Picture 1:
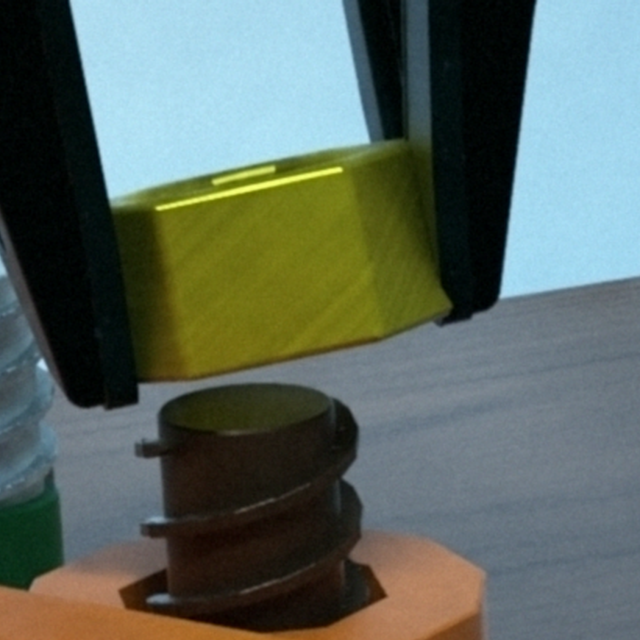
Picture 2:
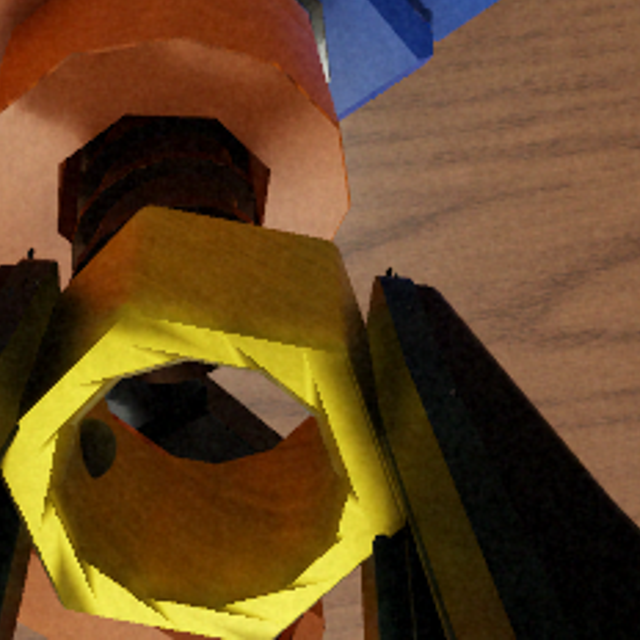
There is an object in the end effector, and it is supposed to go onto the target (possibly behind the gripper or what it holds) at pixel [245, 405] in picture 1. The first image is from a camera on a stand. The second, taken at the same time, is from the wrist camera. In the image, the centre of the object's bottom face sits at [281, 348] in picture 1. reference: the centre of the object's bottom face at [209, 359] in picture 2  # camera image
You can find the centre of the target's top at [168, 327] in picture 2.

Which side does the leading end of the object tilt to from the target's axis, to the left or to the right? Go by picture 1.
right

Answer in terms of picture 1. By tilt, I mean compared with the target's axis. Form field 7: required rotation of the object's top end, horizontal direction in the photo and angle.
Right, 8.7°

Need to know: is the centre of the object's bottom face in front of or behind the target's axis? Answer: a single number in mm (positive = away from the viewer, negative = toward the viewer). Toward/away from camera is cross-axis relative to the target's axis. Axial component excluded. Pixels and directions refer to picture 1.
+1.6

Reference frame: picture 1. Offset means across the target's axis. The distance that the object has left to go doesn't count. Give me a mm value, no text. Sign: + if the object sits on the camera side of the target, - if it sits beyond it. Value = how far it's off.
-1.6

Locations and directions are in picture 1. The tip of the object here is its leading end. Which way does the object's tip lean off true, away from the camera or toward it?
Toward
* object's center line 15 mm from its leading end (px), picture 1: [247, 184]
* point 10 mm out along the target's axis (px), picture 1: [239, 298]
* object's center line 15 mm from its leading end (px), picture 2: [199, 478]
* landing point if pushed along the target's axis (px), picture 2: [206, 320]
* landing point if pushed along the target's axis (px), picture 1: [284, 398]

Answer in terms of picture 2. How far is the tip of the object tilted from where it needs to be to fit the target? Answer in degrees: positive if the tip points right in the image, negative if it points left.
+5.9°

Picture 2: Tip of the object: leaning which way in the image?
Right
